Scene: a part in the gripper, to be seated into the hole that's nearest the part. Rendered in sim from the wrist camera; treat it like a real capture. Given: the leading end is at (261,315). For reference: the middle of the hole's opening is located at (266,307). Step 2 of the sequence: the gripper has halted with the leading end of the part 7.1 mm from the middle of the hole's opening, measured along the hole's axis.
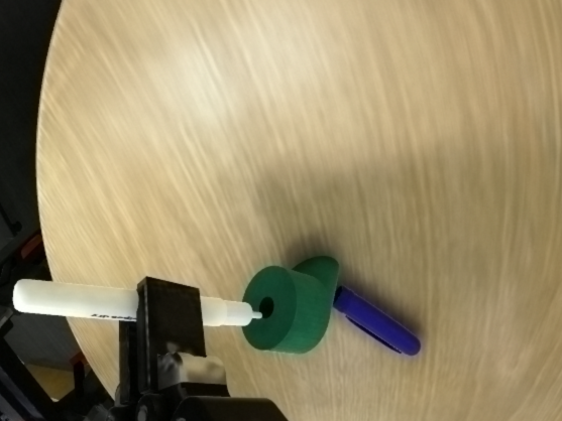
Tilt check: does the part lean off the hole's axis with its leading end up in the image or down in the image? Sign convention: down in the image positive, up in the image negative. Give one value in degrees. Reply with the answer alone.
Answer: -4
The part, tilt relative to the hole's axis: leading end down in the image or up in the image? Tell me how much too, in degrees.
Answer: 4° up
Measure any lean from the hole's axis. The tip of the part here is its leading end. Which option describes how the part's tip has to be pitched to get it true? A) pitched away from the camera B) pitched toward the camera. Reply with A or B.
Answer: B
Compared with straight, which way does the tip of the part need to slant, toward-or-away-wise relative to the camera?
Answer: Toward the camera
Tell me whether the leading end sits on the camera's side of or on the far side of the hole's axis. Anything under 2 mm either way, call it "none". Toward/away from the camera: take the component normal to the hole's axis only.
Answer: Camera's side
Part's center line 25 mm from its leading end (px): (218,312)
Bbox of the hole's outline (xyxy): [259, 296, 273, 318]
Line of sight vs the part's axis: 43°
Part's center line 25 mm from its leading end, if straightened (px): (214,306)
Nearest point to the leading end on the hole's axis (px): (254,305)
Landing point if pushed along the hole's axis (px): (273,317)
